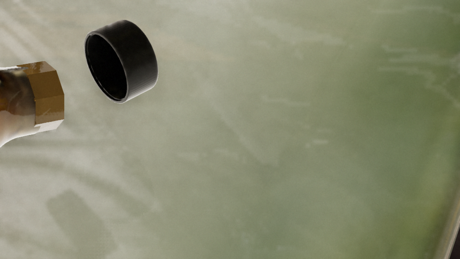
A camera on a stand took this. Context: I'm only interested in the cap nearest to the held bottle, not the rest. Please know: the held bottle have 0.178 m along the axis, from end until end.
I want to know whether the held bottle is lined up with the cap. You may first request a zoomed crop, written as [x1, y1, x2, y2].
[0, 0, 200, 200]
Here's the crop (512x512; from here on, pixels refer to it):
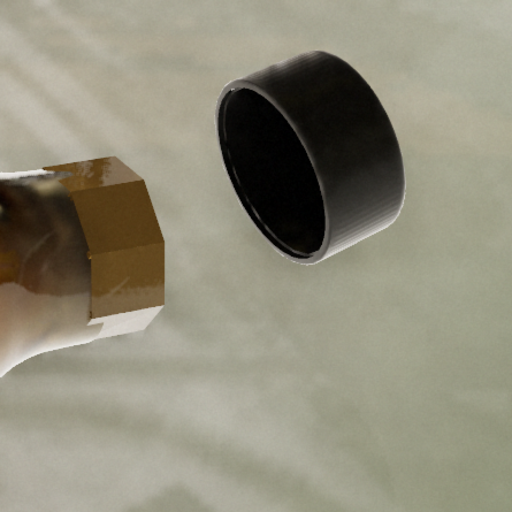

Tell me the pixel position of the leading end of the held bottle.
x=130, y=243

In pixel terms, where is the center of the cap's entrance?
x=272, y=174

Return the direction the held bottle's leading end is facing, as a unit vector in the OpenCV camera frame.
[0.83, -0.17, 0.53]

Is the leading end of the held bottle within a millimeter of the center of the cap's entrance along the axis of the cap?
no

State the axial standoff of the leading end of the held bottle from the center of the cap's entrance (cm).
2.59

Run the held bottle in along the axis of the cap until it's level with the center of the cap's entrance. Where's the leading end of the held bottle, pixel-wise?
x=275, y=178

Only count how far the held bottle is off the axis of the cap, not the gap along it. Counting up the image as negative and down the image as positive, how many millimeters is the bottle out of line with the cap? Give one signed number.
+0.7 mm

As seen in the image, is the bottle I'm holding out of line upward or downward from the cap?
downward

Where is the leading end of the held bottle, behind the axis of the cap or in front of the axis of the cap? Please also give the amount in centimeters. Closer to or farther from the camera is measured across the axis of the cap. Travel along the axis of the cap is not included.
0.04 cm in front

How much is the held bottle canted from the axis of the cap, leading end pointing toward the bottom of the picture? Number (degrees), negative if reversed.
14

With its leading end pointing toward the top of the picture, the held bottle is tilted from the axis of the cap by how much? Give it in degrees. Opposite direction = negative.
-14
